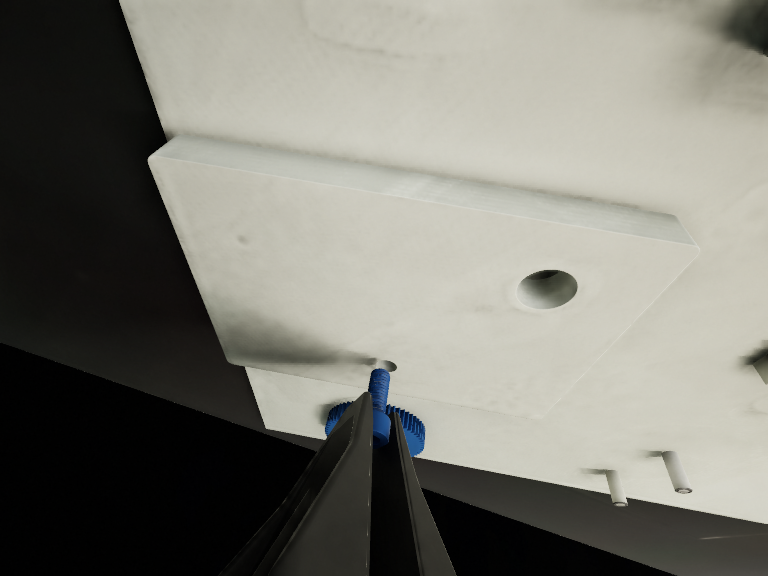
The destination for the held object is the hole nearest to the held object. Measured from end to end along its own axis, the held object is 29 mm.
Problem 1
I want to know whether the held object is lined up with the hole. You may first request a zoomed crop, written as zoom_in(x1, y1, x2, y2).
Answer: zoom_in(340, 320, 450, 430)
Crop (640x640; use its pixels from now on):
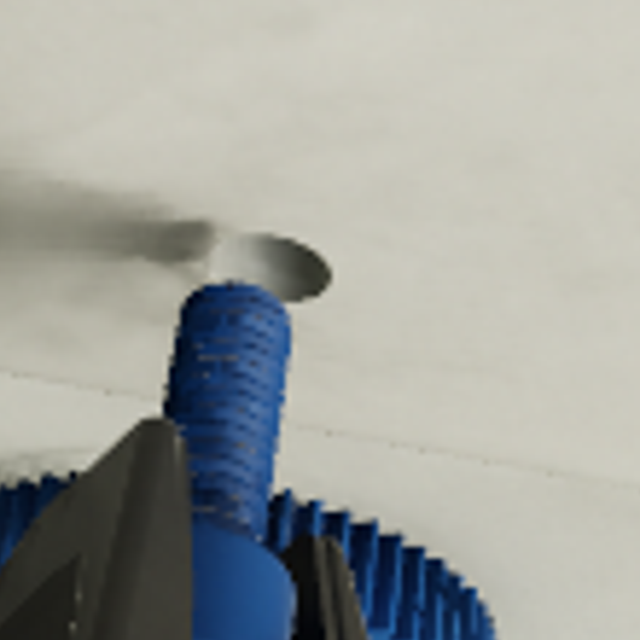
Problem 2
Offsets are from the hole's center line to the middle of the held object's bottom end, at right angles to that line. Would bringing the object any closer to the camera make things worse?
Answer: Yes
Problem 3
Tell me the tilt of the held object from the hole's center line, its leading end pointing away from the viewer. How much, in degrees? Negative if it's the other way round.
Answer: +7.8
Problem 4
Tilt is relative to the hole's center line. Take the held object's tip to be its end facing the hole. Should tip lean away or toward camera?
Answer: toward
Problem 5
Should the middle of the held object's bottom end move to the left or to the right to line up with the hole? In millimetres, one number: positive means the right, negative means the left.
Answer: +1.8
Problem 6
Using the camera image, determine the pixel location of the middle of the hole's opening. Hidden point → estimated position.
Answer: (269, 270)
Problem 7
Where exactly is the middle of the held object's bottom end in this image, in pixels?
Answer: (236, 319)
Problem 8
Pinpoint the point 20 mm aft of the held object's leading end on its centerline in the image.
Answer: (196, 572)
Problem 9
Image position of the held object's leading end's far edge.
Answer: (230, 355)
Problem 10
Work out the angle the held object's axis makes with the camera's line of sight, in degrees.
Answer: 51.8 degrees
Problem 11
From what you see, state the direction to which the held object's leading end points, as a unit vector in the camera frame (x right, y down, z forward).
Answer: [0.12, -0.61, 0.78]
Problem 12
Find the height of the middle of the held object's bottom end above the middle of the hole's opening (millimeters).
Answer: 6.2 mm
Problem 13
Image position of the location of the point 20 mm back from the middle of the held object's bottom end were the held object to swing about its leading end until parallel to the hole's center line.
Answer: (188, 592)
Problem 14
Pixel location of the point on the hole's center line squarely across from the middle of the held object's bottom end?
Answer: (257, 345)
